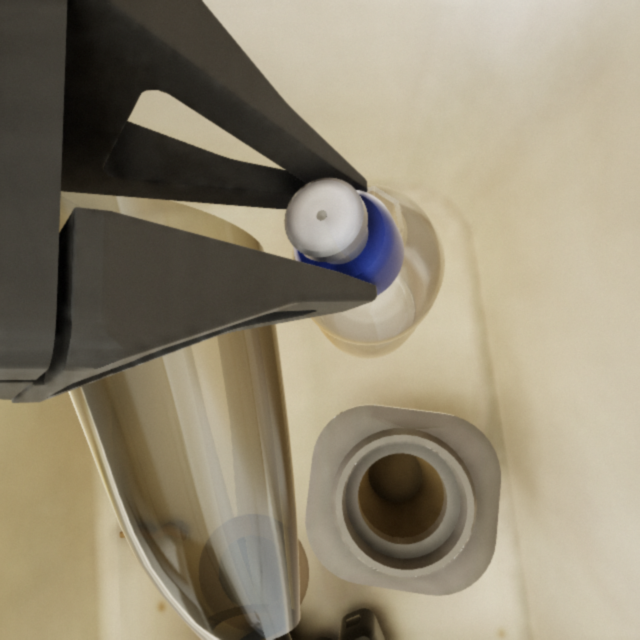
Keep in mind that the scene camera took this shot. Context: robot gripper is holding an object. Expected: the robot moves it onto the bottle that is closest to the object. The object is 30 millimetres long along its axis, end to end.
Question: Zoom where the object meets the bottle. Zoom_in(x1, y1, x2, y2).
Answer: zoom_in(190, 90, 470, 370)
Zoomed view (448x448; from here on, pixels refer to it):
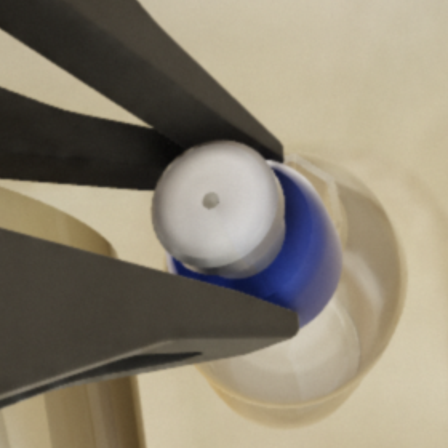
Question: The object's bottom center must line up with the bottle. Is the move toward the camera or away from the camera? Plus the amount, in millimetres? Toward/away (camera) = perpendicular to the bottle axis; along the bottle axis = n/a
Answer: 10.0 mm away
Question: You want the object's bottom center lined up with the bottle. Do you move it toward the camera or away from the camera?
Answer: away
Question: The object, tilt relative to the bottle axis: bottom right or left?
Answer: right
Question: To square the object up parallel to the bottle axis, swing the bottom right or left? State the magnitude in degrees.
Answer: 13° left
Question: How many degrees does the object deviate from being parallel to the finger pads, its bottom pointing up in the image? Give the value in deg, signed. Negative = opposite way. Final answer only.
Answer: 0
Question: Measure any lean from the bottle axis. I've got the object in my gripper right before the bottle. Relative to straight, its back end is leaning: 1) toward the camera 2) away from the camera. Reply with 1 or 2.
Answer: 2
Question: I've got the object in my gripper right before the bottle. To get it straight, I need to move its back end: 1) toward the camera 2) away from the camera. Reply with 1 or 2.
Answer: 1
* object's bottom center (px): (265, 263)
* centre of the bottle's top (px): (282, 211)
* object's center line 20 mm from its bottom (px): (231, 224)
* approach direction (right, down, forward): [0.09, 0.12, 0.99]
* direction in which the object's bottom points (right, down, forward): [0.31, 0.17, 0.93]
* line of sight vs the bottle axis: 17°
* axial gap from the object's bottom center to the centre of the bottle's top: 3.5 mm
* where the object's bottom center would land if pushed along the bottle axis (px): (265, 267)
